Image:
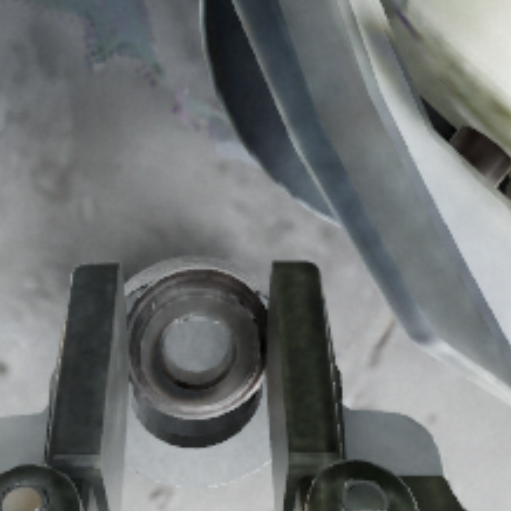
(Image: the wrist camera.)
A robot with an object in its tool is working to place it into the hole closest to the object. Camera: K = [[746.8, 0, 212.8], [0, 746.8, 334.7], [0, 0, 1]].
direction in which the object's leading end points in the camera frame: [-0.02, -0.18, 0.98]
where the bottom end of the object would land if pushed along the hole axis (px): (197, 321)

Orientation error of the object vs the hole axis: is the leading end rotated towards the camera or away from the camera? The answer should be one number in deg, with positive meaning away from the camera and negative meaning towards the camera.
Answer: +4.7
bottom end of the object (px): (197, 339)
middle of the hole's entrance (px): (195, 385)
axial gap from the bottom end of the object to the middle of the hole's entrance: 12.2 mm

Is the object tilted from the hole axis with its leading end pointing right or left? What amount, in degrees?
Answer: 0.3 degrees right

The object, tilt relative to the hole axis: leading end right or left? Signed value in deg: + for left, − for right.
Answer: -0.3

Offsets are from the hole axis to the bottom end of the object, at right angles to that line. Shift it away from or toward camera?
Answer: Away

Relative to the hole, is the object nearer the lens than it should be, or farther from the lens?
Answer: Nearer
